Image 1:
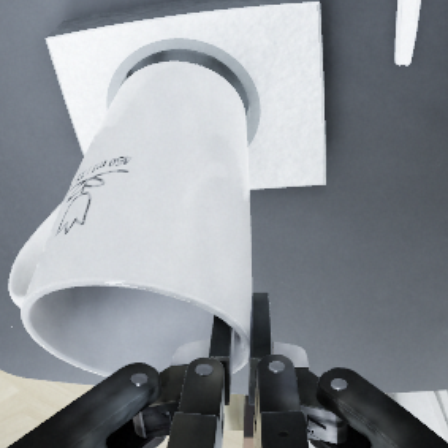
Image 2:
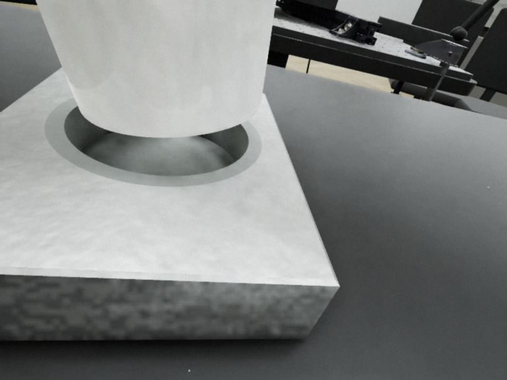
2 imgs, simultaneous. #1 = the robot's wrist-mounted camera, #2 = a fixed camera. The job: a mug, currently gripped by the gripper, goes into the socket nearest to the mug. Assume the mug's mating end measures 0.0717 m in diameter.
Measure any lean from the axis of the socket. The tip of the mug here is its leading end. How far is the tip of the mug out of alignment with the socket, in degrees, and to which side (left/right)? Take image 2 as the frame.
9.2 degrees, right
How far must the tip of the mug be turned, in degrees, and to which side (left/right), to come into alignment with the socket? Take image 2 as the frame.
9.2 degrees, left
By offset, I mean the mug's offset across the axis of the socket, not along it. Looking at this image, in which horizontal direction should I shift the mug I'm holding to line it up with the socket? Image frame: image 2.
To the left.
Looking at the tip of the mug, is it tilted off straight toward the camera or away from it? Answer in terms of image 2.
Toward
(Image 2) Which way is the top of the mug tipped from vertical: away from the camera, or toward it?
away
